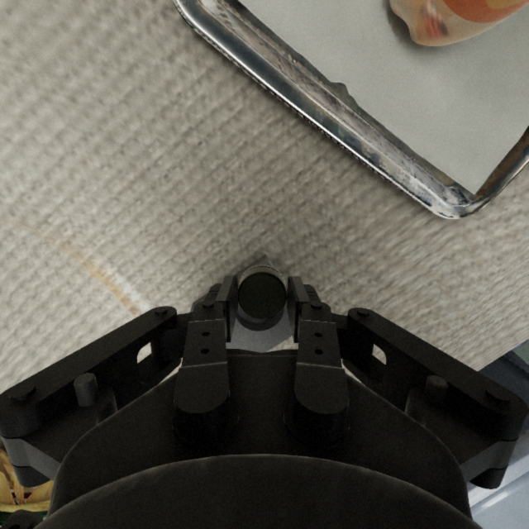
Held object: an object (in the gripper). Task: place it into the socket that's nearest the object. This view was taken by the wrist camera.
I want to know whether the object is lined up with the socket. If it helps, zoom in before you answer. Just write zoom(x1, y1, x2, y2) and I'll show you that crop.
zoom(200, 210, 360, 370)
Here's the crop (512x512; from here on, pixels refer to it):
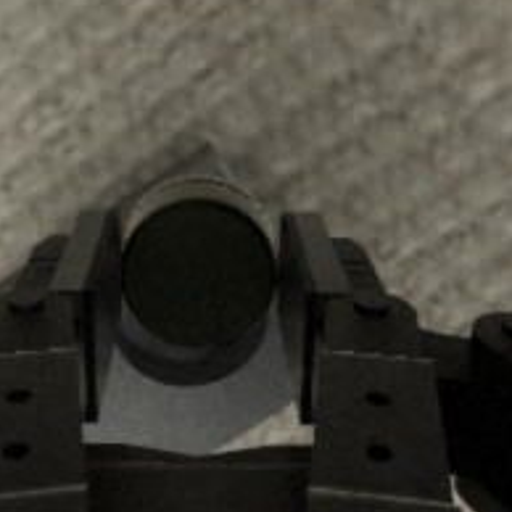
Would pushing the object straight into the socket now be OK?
No. Swing the object's back end 5 degrees right and 8 degrees away from the camera, pivoting on its leading end. Move the object 5.0 mm left and 21.6 mm away from the camera. Then guide it straight in.
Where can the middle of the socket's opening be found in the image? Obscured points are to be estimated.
(191, 319)
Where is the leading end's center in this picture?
(199, 247)
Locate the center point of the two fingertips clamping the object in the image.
(199, 273)
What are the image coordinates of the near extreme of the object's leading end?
(184, 175)
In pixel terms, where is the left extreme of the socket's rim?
(113, 336)
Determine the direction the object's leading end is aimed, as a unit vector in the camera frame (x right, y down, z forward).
[0.00, -0.23, 0.97]
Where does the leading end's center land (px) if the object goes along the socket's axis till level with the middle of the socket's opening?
(194, 229)
